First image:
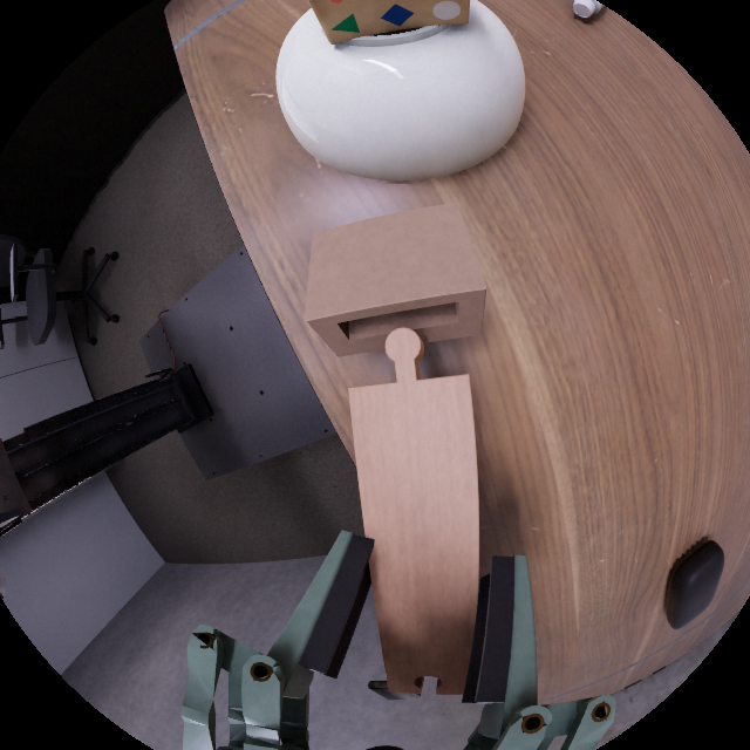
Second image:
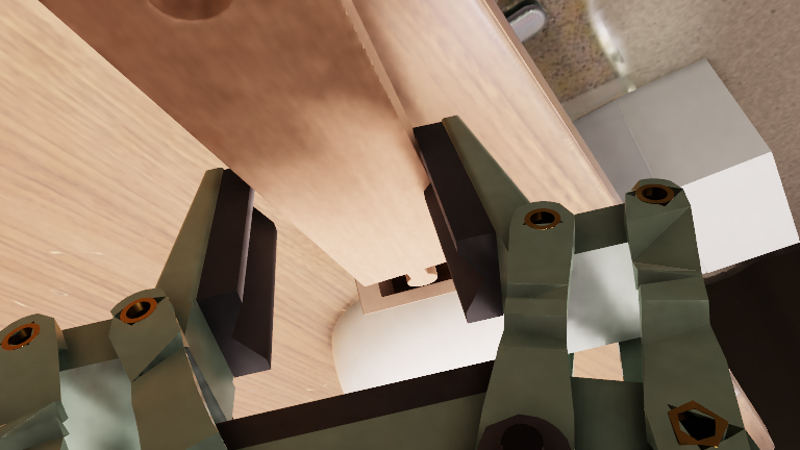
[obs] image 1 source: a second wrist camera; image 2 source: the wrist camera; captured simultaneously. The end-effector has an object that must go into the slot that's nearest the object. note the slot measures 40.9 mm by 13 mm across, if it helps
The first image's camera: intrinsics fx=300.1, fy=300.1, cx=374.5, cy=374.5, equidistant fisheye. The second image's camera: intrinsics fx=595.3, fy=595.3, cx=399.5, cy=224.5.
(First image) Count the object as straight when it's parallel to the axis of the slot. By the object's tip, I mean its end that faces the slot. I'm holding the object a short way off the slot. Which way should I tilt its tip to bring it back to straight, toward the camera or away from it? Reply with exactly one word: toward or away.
away
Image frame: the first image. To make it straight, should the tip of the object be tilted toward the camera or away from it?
The tip should be tilted 18° away from the camera.
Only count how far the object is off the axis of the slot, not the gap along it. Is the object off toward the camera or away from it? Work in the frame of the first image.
toward
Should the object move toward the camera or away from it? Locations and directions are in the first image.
away
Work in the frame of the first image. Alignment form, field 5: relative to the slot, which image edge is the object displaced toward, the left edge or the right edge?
Right edge
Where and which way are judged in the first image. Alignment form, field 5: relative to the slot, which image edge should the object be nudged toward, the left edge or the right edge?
Left edge
